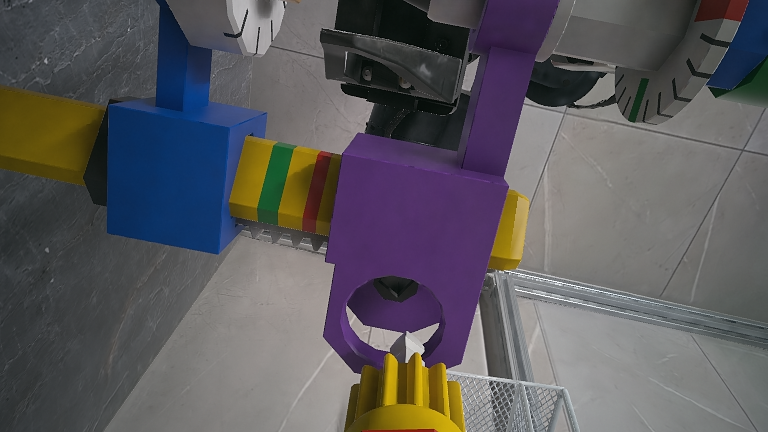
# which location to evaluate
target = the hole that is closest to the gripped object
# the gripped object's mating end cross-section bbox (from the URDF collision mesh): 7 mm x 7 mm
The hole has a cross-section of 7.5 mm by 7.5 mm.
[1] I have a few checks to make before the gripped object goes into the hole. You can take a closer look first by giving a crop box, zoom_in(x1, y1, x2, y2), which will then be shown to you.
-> zoom_in(300, 232, 500, 432)
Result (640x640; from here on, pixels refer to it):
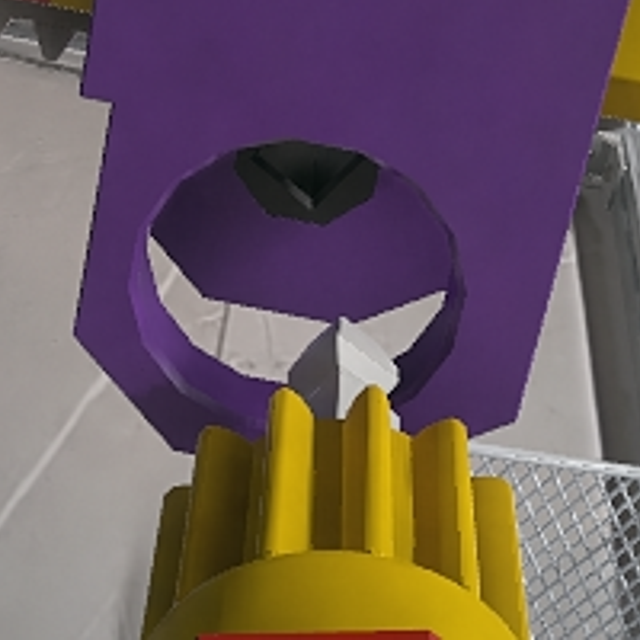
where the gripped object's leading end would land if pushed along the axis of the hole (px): [348, 192]
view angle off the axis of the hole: 25°
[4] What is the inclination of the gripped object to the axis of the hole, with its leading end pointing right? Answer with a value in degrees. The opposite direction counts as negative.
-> -1
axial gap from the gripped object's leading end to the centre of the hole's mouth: 0.0300 m
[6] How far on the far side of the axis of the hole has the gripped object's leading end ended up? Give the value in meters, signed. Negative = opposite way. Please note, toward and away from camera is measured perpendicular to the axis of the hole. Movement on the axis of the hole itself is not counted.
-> 0.0038
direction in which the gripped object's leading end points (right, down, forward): [0.05, -0.39, 0.92]
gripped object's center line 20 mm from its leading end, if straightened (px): [337, 482]
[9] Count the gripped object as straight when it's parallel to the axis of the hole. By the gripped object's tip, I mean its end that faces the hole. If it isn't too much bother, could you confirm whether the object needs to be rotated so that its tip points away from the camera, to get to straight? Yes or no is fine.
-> Yes
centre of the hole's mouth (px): [308, 157]
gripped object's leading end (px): [343, 343]
